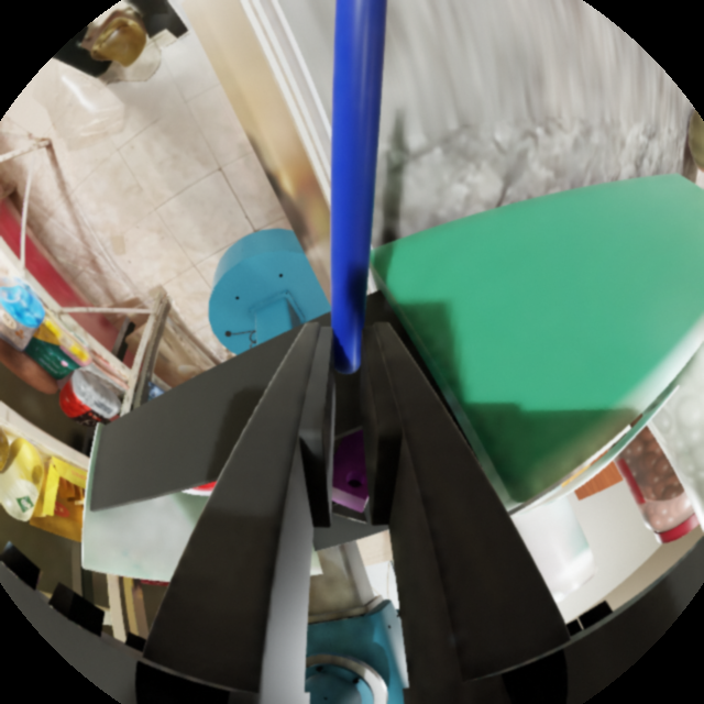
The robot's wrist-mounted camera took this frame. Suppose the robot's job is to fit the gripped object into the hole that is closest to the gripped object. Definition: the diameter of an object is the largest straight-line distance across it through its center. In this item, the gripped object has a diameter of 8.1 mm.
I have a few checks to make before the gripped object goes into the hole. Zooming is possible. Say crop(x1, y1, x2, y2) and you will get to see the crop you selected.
crop(180, 210, 500, 530)
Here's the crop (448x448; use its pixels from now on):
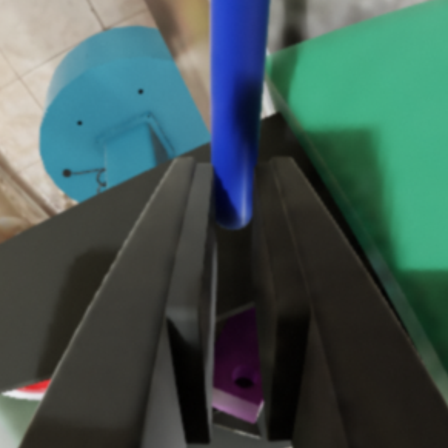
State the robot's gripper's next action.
Shift the gripped object 7.1 mm right and 3.0 mm away from the camera. Then slide it straight in.
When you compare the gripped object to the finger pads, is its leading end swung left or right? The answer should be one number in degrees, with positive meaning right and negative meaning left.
-1
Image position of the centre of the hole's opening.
[244, 376]
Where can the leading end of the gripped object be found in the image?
[232, 219]
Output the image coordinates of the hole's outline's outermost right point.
[257, 377]
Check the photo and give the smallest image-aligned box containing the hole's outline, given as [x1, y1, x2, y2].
[232, 365, 257, 388]
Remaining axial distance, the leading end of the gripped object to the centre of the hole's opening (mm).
102.8 mm
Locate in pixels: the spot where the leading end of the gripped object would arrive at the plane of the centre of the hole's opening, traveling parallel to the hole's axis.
[227, 381]
